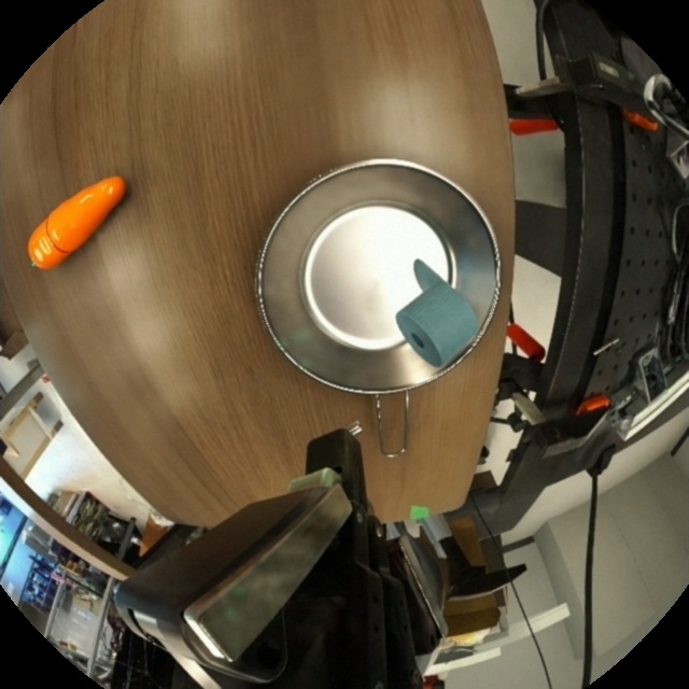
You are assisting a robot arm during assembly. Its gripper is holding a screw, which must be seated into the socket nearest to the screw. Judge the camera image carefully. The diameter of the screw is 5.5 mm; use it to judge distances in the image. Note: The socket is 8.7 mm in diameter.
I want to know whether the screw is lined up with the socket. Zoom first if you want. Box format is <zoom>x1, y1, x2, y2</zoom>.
<zoom>340, 310, 480, 450</zoom>
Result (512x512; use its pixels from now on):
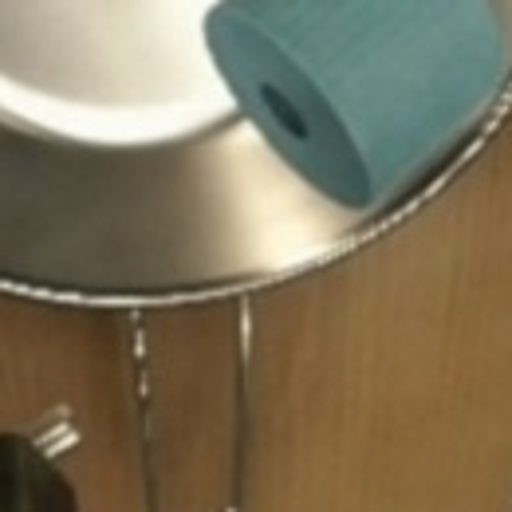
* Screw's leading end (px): x=73, y=422
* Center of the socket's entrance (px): x=283, y=112
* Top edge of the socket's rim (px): x=261, y=85
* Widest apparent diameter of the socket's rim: 70 px
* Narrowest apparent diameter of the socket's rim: 21 px
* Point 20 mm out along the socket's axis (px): x=161, y=213
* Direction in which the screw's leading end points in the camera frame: [0.83, -0.56, -0.06]
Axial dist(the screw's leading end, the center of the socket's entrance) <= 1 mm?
No
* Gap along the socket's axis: 44.2 mm
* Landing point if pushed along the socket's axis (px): x=341, y=200
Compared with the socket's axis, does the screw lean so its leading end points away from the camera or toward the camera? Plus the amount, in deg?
8 deg toward
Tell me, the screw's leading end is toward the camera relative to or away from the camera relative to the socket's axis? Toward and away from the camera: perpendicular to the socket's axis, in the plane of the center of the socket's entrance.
Away
